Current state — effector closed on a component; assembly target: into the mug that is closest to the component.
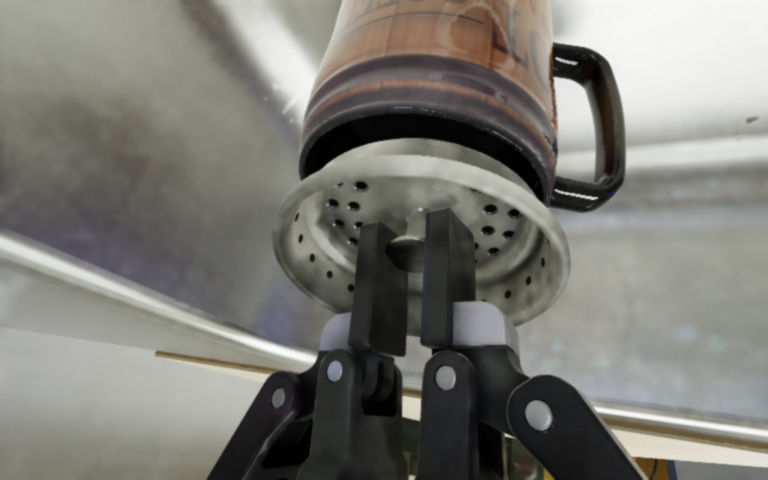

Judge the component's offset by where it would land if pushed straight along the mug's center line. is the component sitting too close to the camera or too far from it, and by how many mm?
too close to the camera, 6.1 mm

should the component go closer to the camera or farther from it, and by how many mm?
farther from the camera, 6.1 mm

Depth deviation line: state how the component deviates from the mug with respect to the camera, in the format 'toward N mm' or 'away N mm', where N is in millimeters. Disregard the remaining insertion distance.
toward 6.1 mm

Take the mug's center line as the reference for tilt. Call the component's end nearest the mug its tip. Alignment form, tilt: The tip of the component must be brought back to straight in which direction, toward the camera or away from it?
The tip must be brought back 11° toward the camera.

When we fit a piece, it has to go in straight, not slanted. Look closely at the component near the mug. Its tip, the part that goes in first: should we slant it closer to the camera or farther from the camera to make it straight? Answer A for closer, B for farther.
A

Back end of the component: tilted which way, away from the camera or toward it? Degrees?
Toward the camera, 11°

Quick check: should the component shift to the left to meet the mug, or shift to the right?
It should shift to the left.
